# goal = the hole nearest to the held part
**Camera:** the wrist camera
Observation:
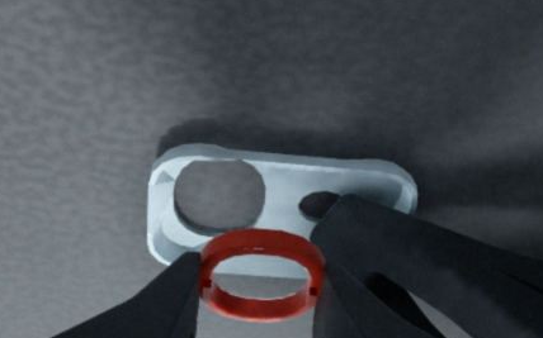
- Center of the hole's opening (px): (279, 222)
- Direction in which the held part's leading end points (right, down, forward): [0.02, -0.84, 0.54]
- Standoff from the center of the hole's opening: 2.3 cm
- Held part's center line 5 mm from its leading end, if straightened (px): (260, 291)
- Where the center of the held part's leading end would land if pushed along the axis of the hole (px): (263, 173)

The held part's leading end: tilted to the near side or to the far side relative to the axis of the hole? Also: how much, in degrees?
8.9° to the near side

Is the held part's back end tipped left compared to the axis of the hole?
Yes

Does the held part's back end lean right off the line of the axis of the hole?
No

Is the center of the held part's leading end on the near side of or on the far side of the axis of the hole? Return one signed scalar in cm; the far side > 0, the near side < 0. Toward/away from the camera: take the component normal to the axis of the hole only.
-1.5

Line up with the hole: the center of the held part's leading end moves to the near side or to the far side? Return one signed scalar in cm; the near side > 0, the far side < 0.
-1.5

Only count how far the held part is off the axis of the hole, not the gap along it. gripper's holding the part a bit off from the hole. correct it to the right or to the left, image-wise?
to the right

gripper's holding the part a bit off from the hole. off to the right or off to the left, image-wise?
to the left
